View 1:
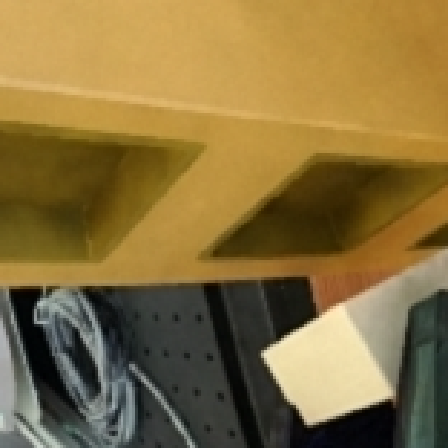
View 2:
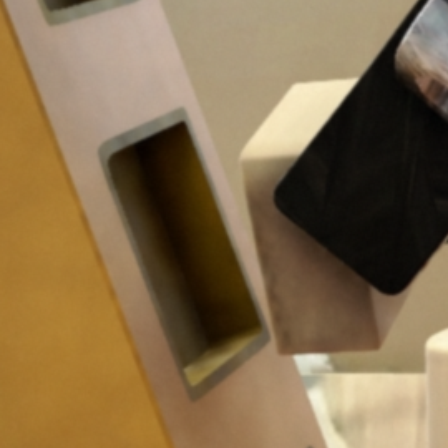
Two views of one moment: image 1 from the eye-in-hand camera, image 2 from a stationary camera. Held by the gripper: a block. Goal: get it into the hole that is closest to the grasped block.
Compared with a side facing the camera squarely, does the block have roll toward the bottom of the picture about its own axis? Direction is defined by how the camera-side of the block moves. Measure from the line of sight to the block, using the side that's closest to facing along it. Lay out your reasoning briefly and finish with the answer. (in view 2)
Across its leading end, its midline runs from (264, 117) to (303, 314)
Square to the camera, that would run from (275, 111) to (293, 323)
So it's rolled about 20° toward the bottom of the picture
Answer: yes
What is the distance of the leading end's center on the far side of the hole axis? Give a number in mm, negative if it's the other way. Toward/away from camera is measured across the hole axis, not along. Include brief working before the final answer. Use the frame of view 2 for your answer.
View 2: leading end at (284, 217), hole at (187, 248)
View 1: leading end at (361, 297), hole at (333, 215)
Let g be the gap along the axis, d the offset away from view 2's camera, and s the offset downward in view 2
s ≈ 0.2 mm
In view 2 it looks 13.9 mm out along the axis: 0.93 g + 0.37 d = 13.9
In view 1 it looks 0.0 mm across the axis (right is positive): 0.77 d + 0.64 s = 0.0
Solving: g = 15.0 mm, d = -0.2 mm
Answer: -0.2
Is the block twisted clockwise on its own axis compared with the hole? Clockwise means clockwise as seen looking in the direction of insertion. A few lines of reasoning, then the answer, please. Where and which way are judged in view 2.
Across its leading end, its midline runs from (264, 117) to (303, 314)
Matched to the hole, that would run from (269, 112) to (297, 320)
So it's rolled about 11° counterclockwise
Answer: no
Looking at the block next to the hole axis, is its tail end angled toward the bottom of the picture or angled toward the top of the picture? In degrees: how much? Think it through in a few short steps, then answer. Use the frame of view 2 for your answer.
Leading end at (284, 217)
10 mm back along its center line: (353, 211)
If it were straight, that would be at (349, 194)
The difference has a component of 17.0 px toward the bottom of the picture
At about 7.33 px/mm, that's 17.0 / 7.33 = 2.3 mm
Its tail end leans asin(2.3 / 10) = 13° that way, so its leading end points toward the top of the picture
Answer: 13° down
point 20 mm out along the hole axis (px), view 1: (372, 325)
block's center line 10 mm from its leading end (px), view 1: (391, 350)
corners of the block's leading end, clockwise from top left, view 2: (292, 82), (328, 273), (275, 359), (234, 154)
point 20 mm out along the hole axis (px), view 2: (316, 204)
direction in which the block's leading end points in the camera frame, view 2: [-0.96, 0.08, 0.26]
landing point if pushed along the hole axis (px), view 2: (187, 250)
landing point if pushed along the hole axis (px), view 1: (333, 216)
